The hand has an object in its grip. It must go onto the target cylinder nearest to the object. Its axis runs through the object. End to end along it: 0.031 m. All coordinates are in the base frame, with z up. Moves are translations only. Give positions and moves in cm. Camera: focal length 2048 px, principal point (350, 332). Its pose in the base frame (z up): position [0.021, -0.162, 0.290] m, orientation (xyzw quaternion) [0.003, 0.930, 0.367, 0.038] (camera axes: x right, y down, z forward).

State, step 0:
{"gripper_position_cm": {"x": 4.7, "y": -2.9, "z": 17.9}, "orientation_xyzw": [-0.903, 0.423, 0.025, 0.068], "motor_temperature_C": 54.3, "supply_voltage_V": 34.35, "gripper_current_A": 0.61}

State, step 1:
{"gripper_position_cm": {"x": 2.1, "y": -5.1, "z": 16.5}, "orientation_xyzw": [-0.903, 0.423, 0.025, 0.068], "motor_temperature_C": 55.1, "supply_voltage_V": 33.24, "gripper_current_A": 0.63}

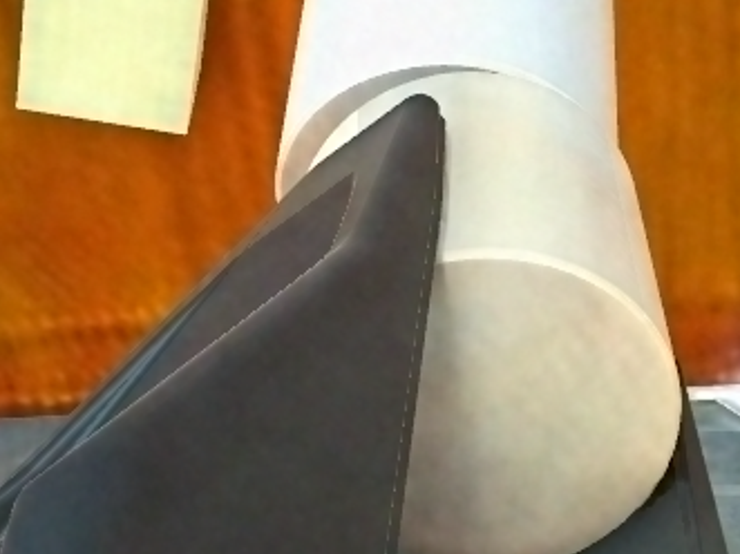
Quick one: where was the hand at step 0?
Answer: {"x": 4.7, "y": -2.9, "z": 17.9}
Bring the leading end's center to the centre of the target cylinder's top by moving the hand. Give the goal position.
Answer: {"x": 2.3, "y": -5.1, "z": 16.2}
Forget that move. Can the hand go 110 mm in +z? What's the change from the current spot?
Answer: {"x": 0.0, "y": 0.0, "z": 11.0}
